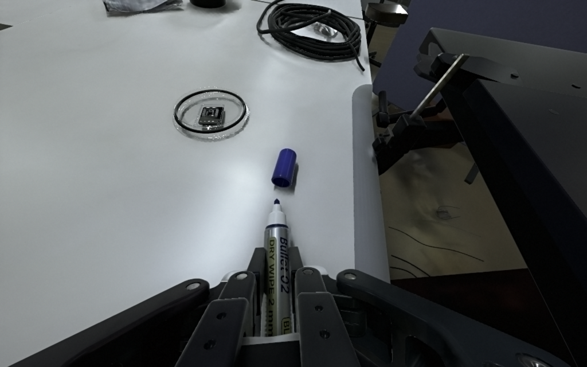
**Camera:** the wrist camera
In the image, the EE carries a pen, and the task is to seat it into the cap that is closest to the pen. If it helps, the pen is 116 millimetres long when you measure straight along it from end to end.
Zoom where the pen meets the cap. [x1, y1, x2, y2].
[220, 150, 320, 250]
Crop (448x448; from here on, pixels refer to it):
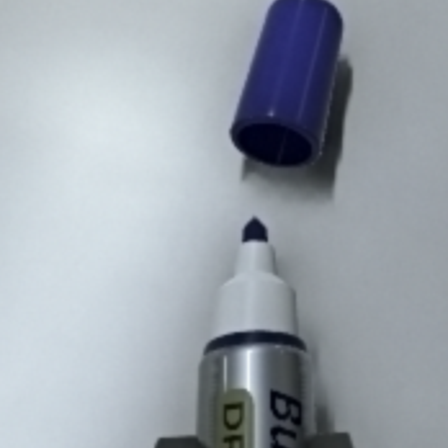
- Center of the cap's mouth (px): x=274, y=144
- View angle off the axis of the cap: 59°
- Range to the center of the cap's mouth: 15.8 cm
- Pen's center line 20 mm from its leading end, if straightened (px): x=229, y=316
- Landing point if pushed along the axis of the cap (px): x=274, y=134
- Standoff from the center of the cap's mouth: 18.2 mm
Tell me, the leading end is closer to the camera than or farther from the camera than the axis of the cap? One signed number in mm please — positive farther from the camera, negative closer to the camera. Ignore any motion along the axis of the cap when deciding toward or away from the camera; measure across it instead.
-3.8
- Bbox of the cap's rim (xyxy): [238, 122, 312, 165]
